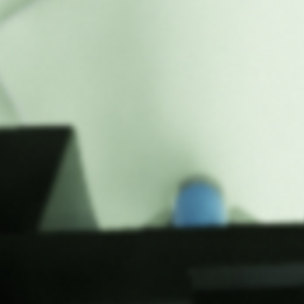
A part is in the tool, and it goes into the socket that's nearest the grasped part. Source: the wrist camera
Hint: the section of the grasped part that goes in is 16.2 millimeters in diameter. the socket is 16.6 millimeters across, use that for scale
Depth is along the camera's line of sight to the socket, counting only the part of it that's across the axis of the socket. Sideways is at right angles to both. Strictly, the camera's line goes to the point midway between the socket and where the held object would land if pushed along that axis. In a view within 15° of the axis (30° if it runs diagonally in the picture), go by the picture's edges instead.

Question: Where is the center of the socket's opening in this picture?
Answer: [198, 203]
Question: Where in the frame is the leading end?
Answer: [199, 210]
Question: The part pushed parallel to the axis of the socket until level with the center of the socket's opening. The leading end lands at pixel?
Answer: [196, 204]
